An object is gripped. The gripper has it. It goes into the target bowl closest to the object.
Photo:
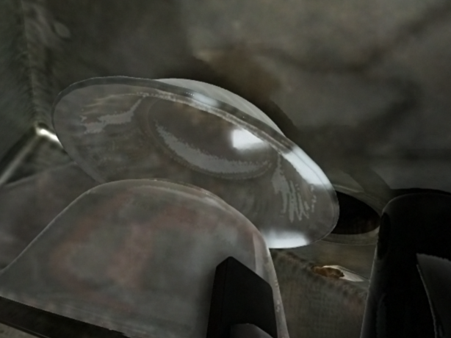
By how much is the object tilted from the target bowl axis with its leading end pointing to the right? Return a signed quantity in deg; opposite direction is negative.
-6.5
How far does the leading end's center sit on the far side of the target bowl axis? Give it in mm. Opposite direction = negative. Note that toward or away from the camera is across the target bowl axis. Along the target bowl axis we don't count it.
-11.7
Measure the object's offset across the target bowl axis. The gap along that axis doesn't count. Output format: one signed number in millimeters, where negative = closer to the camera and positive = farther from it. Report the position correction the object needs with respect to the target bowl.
11.7
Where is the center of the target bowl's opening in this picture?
(185, 188)
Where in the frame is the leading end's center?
(181, 201)
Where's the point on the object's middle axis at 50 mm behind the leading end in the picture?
(154, 293)
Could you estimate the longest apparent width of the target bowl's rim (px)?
285 px
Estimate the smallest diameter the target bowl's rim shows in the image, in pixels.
118 px
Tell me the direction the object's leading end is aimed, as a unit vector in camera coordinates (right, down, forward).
[0.22, -0.82, 0.53]
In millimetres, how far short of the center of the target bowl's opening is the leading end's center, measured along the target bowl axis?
13.2 mm
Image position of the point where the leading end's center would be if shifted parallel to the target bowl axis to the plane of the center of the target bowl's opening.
(189, 181)
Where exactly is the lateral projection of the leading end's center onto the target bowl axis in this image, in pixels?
(177, 206)
